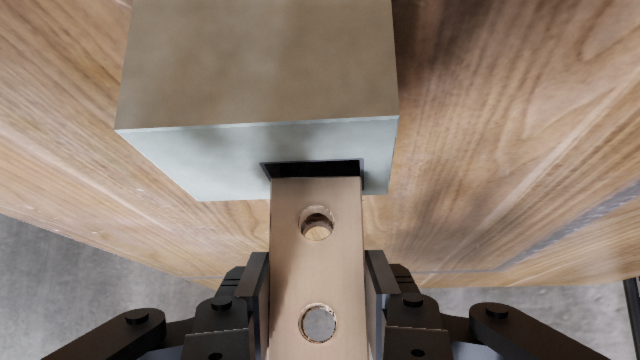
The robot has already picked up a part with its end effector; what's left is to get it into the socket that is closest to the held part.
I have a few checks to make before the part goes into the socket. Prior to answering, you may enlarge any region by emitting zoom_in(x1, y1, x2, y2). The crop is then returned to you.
zoom_in(120, 50, 430, 360)
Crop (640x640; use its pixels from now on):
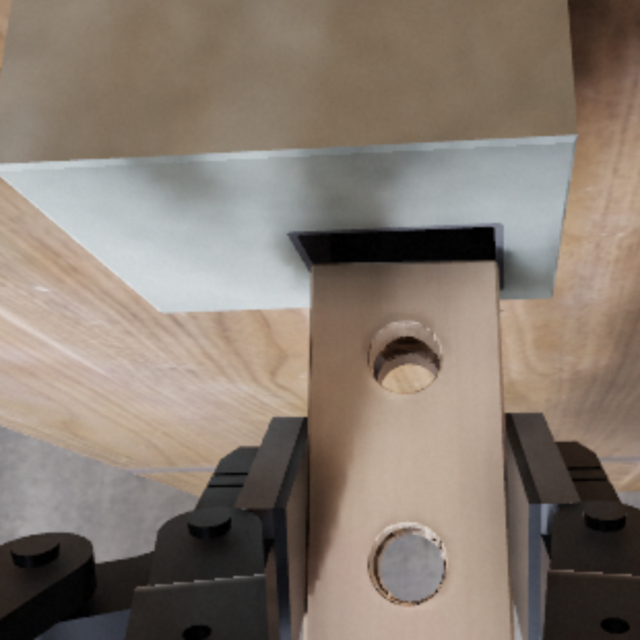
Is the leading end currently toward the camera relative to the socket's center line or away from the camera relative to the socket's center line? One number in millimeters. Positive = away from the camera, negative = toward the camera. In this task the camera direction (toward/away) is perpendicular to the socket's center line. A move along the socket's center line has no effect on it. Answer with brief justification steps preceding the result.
Leading end at [406, 288], socket at [404, 263]
Gap along the axis ≈ 2.2 mm
Pushed straight in, it lands at [406, 276]
Its miss has a component of 12.5 px away from the camera
Scale that way ≈ 1.93 px/mm
Offset = 12.5 / 1.93 = 6.5 mm
Answer: 6.5
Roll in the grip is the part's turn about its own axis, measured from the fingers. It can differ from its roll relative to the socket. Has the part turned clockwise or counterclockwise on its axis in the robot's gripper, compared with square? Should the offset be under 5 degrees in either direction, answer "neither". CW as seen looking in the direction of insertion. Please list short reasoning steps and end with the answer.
Across its leading end, its midline runs from [320, 290] to [492, 286]
Square in the fingers, that would run from [320, 289] to [492, 287]
So it's rolled about 1° counterclockwise
Answer: neither
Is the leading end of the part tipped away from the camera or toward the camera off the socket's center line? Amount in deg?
toward, 1 degree
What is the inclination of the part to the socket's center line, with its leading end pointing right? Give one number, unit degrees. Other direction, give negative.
0
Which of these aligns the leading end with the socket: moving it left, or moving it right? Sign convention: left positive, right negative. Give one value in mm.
0.3
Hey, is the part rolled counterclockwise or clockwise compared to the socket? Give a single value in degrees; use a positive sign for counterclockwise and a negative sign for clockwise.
-4
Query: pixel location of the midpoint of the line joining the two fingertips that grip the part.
[408, 487]
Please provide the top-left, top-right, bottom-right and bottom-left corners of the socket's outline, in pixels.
[296, 235], [494, 226], [496, 288], [330, 294]
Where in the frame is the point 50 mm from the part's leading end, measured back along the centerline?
[410, 593]
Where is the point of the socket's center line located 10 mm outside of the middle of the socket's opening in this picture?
[405, 321]
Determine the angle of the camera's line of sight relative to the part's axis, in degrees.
73 degrees
